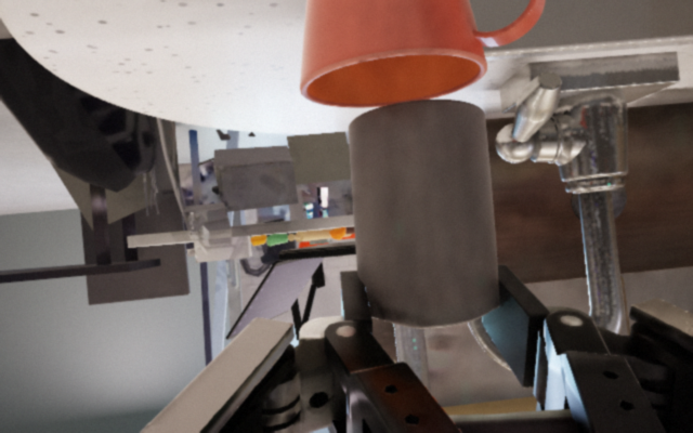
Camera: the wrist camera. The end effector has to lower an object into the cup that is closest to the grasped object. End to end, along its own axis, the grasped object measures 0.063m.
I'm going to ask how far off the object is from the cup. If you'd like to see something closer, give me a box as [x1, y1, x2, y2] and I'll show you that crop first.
[240, 30, 640, 430]
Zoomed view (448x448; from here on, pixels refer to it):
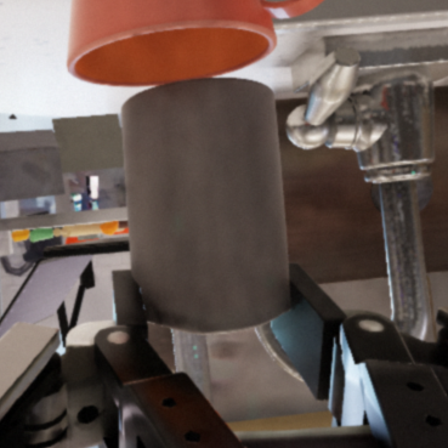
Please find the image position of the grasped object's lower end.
(196, 103)
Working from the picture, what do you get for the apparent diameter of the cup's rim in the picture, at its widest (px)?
194 px
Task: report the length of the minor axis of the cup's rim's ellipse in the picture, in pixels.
52 px
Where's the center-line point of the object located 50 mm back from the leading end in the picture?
(210, 279)
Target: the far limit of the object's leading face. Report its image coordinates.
(196, 123)
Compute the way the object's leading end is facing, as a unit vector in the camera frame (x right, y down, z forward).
[-0.06, -0.99, 0.13]
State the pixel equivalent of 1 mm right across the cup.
3.6
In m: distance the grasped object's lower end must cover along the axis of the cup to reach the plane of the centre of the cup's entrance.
0.012 m
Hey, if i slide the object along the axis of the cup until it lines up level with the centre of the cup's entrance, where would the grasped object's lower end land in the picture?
(192, 61)
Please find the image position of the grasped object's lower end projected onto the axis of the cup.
(174, 103)
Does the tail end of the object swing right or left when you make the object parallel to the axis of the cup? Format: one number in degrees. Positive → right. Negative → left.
1
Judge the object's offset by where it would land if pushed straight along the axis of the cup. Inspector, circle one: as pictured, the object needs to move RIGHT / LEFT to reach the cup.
Left
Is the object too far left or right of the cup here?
right
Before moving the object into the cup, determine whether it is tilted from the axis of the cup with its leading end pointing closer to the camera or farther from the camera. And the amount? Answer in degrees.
farther, 6°
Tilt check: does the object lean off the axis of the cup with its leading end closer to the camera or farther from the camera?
farther
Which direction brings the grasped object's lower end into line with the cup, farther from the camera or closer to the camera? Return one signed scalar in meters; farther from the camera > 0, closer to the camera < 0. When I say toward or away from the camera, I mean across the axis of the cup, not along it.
-0.003
